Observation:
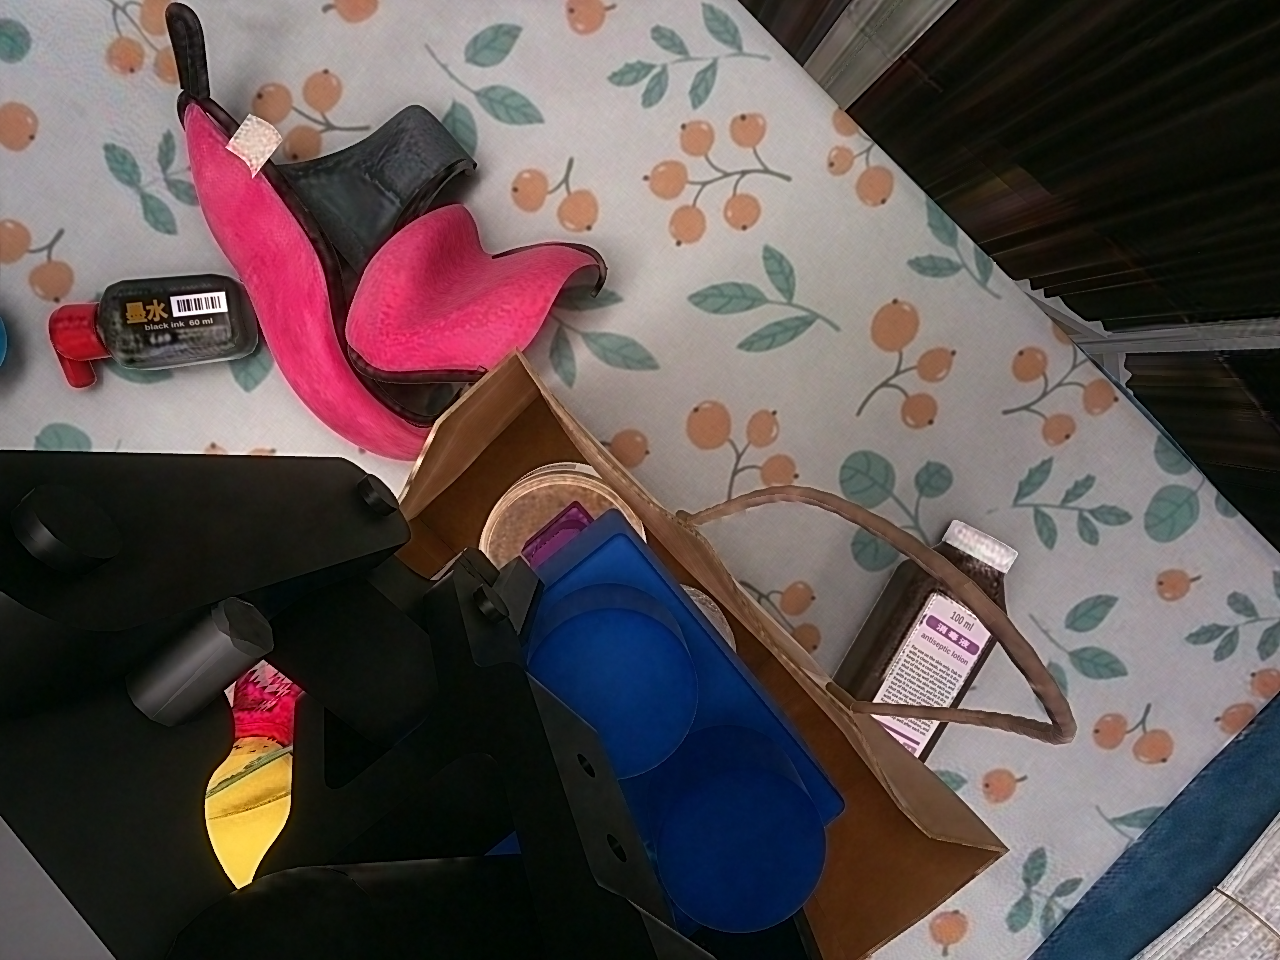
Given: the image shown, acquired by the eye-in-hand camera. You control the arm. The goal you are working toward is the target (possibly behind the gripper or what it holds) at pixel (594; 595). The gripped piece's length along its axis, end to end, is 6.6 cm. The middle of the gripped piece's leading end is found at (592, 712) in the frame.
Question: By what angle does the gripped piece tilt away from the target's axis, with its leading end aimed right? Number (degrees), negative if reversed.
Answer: -1
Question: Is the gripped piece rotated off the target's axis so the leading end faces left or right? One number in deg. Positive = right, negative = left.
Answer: -1
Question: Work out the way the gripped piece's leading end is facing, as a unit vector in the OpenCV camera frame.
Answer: [-0.07, -0.08, 0.99]
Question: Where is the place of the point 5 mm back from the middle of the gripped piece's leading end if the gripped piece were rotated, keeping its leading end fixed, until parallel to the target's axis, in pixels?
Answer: (592, 721)
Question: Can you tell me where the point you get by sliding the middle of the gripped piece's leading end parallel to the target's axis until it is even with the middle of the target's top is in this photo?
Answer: (595, 558)
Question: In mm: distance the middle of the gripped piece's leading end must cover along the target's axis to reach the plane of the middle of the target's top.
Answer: Can't tell exactly from nearly end-on: about 143 to 178 mm. A side view would settle it.
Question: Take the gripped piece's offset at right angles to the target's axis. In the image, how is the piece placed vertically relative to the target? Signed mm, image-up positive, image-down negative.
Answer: +15.2 mm
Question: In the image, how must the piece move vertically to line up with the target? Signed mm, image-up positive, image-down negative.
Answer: -15.2 mm
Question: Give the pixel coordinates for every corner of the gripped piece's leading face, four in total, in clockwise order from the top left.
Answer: (378, 694), (614, 504), (797, 728), (570, 911)
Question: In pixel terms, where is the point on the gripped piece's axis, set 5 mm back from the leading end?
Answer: (592, 721)
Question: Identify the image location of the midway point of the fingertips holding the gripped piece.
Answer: (609, 752)
